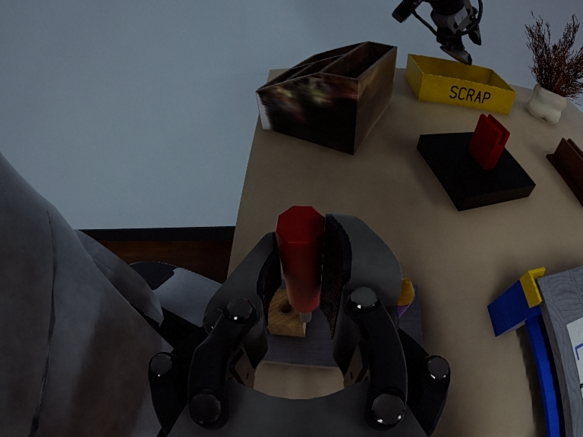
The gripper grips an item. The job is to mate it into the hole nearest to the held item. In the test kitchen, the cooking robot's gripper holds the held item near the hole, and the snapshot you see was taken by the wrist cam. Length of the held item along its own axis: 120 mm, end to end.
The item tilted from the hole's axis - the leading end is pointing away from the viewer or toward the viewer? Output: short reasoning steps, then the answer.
If it were straight, the item would be seen about 18° from end-on
It's seen about 17° from end-on
Its upper end leans 18 - 17 = 1° toward the viewer, so its leading end points away from the viewer
=> away
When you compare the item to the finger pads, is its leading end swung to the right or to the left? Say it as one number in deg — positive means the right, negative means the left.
1
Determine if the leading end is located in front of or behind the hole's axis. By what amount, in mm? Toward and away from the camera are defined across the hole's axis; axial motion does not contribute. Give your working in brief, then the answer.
Leading end at (305, 317), hole at (285, 306)
Gap along the axis ≈ 4.6 mm
Pushed straight in, it lands at (305, 319)
Its miss has a component of 16.6 px toward the viewer
Scale that way ≈ 1.2 px/mm
Offset = 16.6 / 1.2 = 13.8 mm
=> in front, 13.8 mm
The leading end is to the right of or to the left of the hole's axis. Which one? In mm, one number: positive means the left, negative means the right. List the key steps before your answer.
Leading end at (305, 317), hole at (285, 306)
Gap along the axis ≈ 4.6 mm
Pushed straight in, it lands at (305, 319)
Its miss has a component of 17.1 px to the right
Scale that way ≈ 1.3 px/mm
Offset = 17.1 / 1.3 = 13.2 mm
=> -13.2
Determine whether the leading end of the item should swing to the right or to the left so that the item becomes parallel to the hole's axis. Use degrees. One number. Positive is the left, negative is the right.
-1
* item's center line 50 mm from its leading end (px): (304, 293)
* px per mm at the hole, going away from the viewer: 1.2
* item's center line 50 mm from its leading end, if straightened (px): (302, 291)
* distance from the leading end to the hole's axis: 19.0 mm
